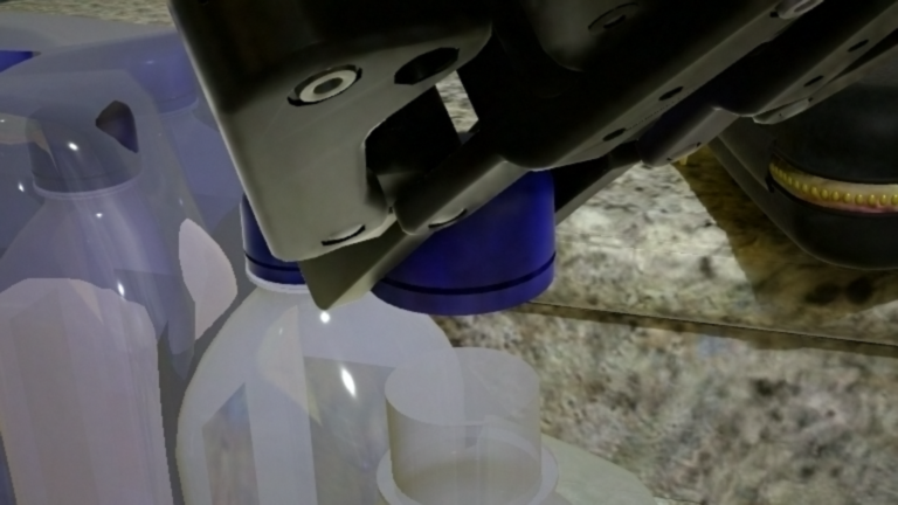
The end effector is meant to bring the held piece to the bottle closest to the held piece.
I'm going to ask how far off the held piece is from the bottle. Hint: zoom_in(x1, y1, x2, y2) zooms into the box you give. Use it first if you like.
zoom_in(340, 220, 620, 500)
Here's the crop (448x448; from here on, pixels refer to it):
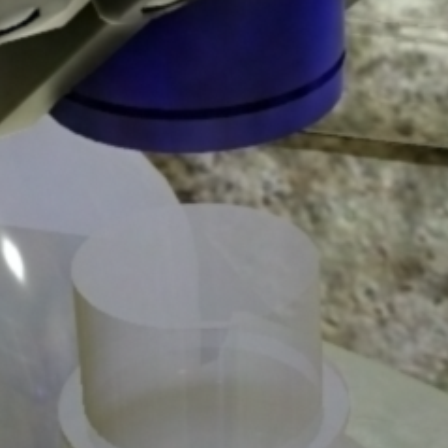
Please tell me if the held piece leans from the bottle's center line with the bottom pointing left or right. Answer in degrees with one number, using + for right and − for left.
0
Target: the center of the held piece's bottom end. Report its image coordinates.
(191, 84)
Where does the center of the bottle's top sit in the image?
(194, 261)
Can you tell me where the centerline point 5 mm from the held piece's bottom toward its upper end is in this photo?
(190, 39)
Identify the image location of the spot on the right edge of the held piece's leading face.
(345, 79)
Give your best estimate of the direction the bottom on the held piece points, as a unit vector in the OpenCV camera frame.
[0.03, 0.91, 0.42]
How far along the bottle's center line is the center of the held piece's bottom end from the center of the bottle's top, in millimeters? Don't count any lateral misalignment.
20.6 mm
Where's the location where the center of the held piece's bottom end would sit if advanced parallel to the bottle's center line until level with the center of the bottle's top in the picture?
(198, 261)
